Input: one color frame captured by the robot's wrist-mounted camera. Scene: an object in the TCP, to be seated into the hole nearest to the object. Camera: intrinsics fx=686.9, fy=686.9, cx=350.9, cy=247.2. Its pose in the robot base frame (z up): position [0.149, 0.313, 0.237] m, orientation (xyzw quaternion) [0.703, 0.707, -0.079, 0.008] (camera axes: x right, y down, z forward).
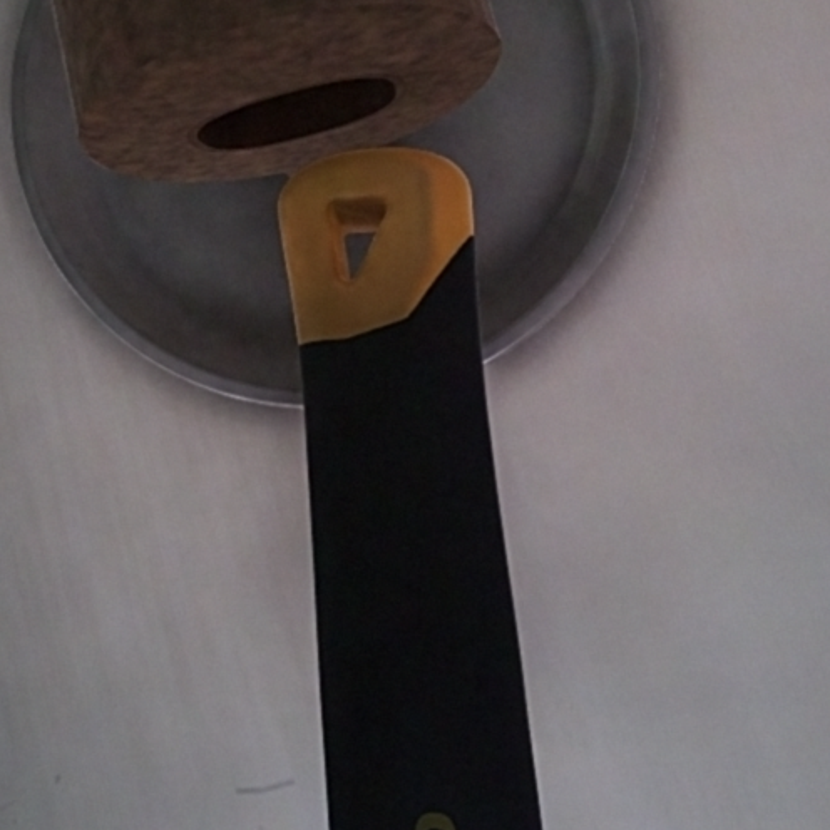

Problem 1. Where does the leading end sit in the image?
(370, 163)
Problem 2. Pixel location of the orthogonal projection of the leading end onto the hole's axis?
(313, 181)
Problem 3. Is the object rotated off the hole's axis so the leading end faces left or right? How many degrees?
9 degrees right
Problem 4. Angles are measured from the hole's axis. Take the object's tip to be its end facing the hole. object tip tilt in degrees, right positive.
9
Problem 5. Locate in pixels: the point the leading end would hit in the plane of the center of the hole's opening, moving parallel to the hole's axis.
(353, 96)
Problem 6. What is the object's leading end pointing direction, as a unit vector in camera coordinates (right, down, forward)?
[-0.07, -0.96, 0.26]
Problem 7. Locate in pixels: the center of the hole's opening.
(298, 116)
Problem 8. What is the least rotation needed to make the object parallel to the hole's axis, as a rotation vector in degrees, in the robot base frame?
[-2, 9, 9]
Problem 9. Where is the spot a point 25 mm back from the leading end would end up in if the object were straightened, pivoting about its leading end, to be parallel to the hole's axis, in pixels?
(401, 287)
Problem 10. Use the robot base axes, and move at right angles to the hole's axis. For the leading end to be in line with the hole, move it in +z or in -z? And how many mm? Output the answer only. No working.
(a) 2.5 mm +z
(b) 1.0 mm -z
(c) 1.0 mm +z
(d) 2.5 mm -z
d
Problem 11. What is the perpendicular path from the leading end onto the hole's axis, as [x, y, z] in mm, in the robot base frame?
[3.0, -11.6, -2.5]
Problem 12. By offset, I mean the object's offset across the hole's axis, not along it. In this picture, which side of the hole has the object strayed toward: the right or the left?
It has strayed toward the right.
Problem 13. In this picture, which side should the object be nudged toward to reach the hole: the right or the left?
It should be nudged toward the left.
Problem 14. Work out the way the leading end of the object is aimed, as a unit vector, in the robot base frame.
[-0.98, -0.10, -0.15]
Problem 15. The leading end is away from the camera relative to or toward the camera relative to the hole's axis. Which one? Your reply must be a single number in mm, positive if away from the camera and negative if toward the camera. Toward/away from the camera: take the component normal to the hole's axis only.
-3.5
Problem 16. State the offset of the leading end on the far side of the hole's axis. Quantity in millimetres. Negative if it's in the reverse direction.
-3.5
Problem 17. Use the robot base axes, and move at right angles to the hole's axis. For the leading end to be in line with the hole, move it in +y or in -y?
-y
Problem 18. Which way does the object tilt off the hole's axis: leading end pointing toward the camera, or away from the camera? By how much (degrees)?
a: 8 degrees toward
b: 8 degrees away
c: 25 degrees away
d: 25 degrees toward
b
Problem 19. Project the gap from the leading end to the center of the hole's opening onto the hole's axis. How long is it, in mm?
13.8 mm
